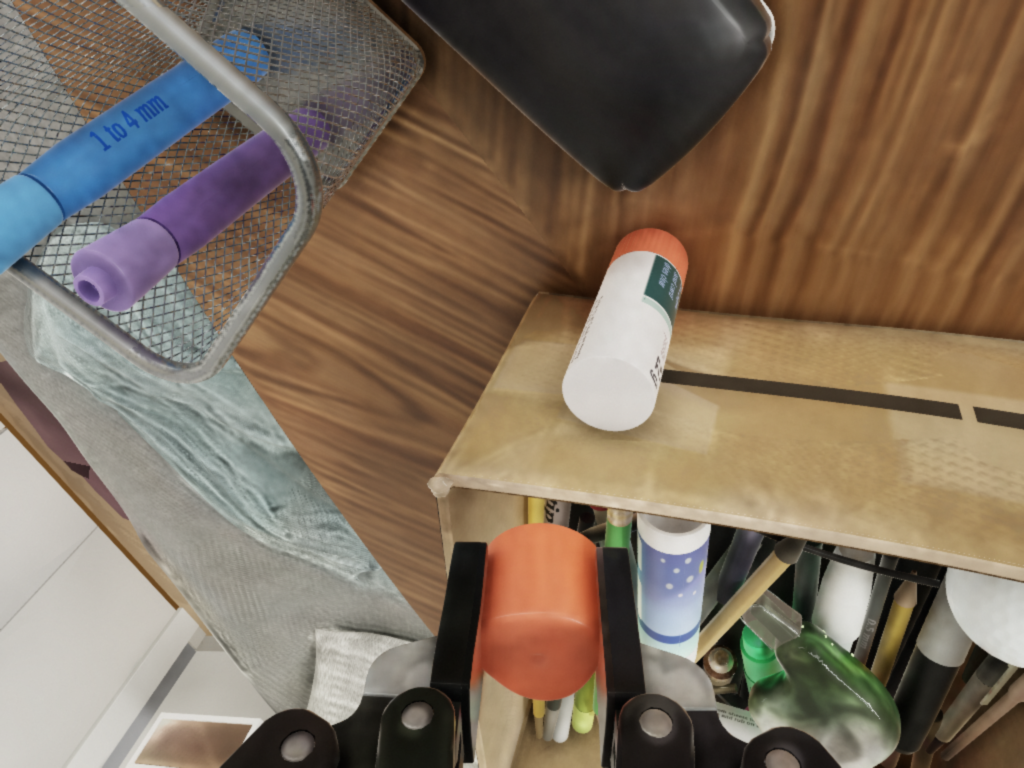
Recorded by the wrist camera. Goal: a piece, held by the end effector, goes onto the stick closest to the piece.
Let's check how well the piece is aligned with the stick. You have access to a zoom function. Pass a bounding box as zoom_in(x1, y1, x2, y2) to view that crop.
zoom_in(270, 200, 780, 710)
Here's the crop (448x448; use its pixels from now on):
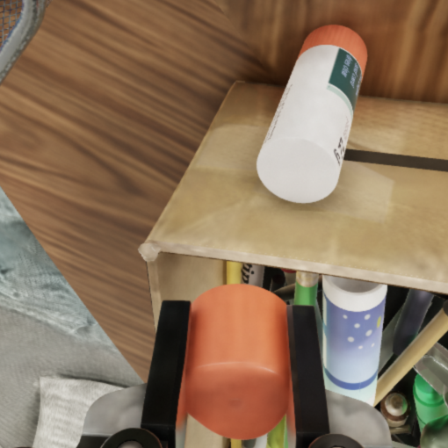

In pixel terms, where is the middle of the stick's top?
(296, 171)

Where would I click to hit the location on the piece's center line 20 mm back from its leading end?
(236, 387)

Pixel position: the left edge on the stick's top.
(256, 158)

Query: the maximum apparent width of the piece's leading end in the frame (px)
109 px

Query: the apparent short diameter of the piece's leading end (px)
78 px

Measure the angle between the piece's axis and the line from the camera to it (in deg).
46°

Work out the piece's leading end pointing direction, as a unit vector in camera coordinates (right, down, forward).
[0.08, -0.53, 0.85]

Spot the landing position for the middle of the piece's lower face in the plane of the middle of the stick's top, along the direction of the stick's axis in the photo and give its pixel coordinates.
(286, 185)

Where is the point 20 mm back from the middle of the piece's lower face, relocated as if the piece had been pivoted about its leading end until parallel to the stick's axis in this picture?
(218, 389)

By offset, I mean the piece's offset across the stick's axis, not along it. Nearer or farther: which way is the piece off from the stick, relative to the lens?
Farther

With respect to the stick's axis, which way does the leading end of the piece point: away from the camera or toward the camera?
Away
